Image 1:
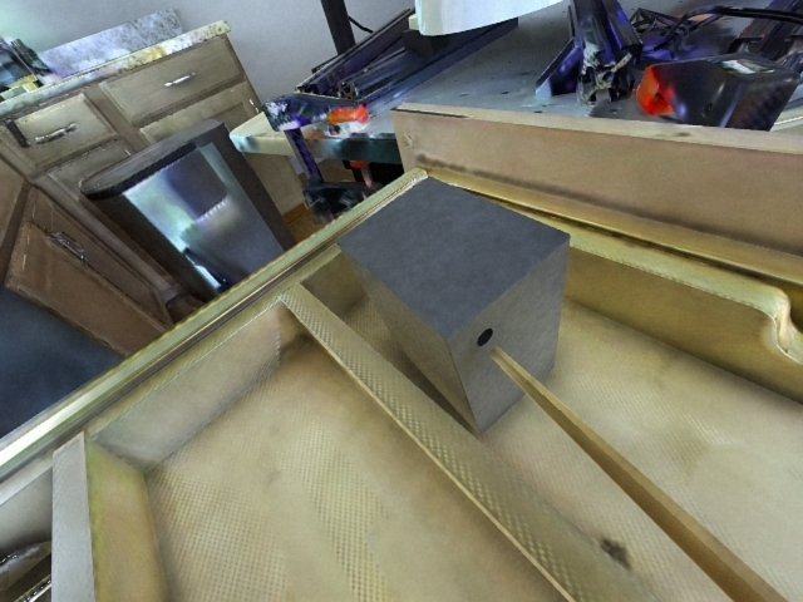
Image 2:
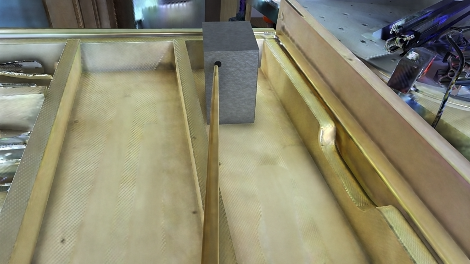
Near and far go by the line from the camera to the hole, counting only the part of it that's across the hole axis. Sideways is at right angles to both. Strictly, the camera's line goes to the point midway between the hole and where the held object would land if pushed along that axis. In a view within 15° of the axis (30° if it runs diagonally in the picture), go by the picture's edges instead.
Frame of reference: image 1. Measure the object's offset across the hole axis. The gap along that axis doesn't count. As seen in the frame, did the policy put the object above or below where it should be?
Below
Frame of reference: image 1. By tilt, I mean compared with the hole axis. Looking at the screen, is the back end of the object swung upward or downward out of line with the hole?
downward
